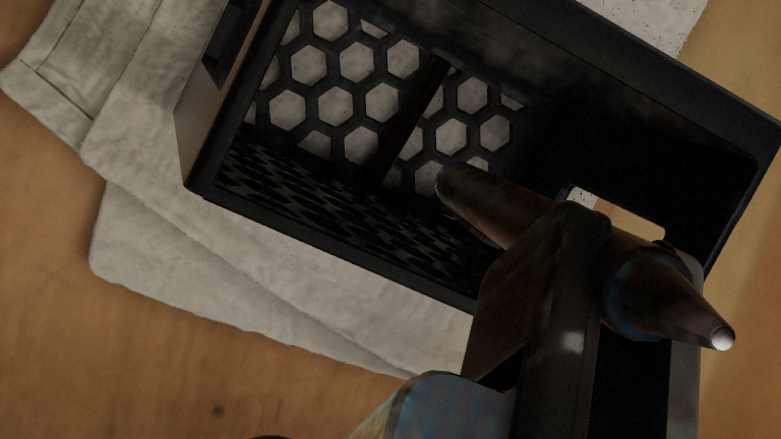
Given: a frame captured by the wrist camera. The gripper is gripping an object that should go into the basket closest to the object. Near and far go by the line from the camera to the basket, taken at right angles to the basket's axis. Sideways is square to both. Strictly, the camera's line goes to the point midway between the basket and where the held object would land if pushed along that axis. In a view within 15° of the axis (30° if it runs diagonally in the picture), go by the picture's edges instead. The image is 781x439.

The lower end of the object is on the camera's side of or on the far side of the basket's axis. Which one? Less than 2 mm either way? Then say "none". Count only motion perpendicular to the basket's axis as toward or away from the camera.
Camera's side
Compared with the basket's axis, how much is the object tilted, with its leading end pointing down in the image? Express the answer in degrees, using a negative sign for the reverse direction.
1.2
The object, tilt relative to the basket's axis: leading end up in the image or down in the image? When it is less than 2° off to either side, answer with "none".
none
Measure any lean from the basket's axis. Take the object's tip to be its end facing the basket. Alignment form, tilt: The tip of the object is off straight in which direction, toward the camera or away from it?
The tip is off straight by 9.6° away from the camera.
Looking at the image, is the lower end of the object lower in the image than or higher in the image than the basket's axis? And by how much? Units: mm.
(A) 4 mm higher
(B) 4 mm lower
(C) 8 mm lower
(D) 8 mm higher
C
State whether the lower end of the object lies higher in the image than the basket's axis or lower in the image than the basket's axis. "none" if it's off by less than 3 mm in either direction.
Lower
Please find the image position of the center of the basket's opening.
[507, 171]
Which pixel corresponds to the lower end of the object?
[456, 183]
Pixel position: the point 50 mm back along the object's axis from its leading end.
[507, 213]
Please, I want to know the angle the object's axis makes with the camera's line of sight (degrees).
12.1°
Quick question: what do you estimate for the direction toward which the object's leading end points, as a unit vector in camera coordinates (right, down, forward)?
[-0.11, -0.14, 0.98]
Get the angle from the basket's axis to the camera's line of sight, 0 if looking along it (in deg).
24.0°
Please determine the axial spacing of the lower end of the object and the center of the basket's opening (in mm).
7 mm
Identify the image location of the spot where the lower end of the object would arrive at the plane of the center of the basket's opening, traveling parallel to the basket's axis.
[446, 177]
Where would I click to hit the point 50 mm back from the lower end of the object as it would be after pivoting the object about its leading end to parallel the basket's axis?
[542, 240]
